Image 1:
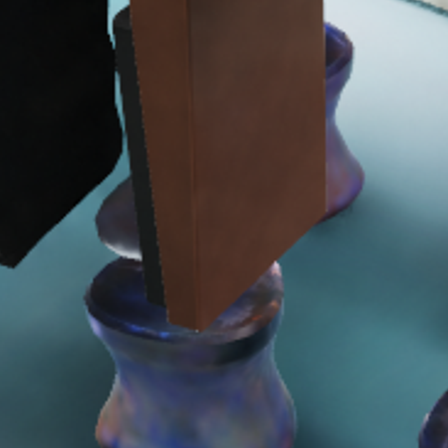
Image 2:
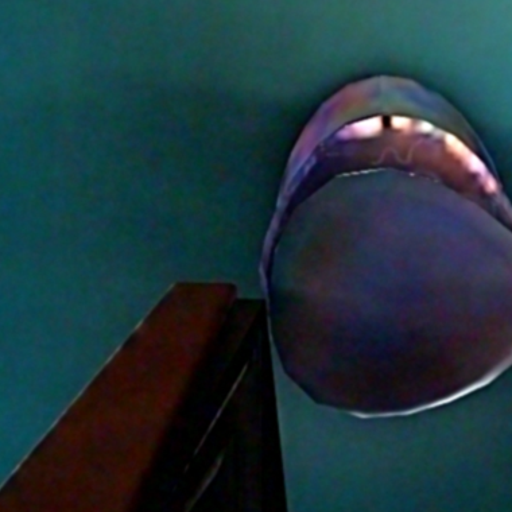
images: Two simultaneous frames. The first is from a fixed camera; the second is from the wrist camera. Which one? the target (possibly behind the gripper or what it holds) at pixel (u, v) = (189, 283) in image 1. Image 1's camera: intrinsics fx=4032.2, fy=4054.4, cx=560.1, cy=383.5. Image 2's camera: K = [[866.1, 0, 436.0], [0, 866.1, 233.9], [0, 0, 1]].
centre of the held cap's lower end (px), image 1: (185, 212)
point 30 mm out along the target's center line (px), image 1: (168, 57)
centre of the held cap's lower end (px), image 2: (399, 296)
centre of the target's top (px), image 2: (395, 260)
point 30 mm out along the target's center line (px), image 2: (413, 465)
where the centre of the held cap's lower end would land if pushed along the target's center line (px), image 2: (395, 253)
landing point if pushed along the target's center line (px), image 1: (192, 280)
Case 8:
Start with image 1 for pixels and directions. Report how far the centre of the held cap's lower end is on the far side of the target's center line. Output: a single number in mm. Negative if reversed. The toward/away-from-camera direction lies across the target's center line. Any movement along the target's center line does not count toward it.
1
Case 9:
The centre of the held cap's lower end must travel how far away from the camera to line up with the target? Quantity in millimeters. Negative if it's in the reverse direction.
-1
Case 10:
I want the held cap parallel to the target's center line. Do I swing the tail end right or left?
right
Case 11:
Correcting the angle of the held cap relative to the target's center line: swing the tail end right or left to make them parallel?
right
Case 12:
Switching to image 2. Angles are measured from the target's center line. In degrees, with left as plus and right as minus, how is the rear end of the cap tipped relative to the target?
+2°
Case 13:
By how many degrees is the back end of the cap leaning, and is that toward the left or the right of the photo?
2°, toward the left.
